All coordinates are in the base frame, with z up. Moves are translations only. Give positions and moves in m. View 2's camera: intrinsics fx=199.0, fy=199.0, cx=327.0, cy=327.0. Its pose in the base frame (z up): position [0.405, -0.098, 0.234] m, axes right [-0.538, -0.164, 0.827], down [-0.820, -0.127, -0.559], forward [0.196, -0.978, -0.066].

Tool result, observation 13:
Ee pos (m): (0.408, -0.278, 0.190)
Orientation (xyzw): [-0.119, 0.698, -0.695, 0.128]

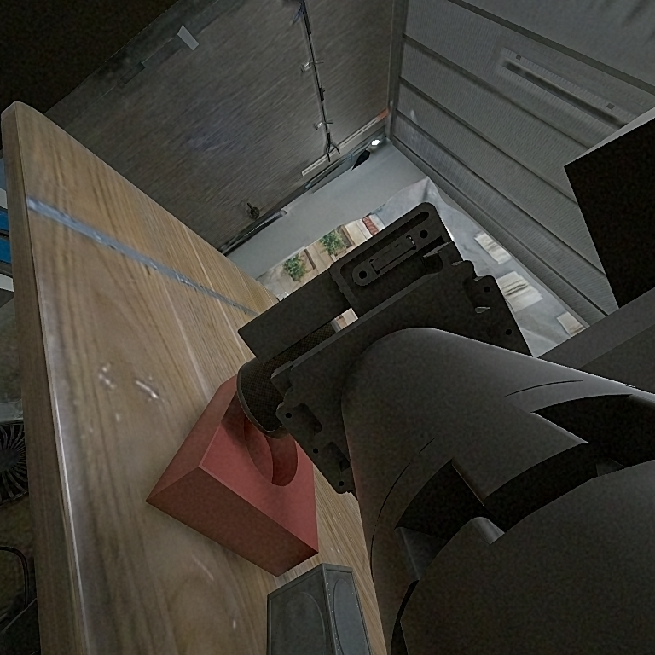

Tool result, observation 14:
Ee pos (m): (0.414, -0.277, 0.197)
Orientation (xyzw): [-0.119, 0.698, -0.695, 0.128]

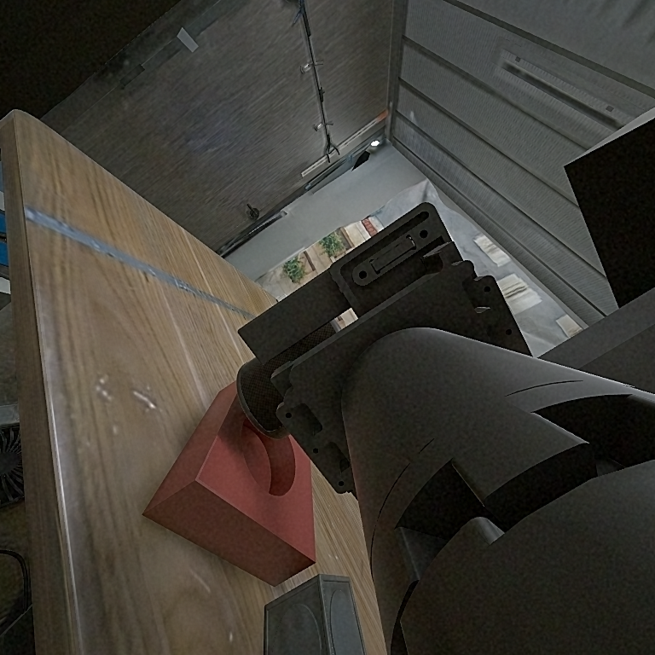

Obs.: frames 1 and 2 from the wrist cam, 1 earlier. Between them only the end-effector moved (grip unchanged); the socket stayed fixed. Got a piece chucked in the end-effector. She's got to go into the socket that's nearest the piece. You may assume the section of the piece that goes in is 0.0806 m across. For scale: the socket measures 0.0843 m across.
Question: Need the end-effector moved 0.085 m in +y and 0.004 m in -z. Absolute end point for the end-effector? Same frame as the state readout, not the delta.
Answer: (0.414, -0.192, 0.193)
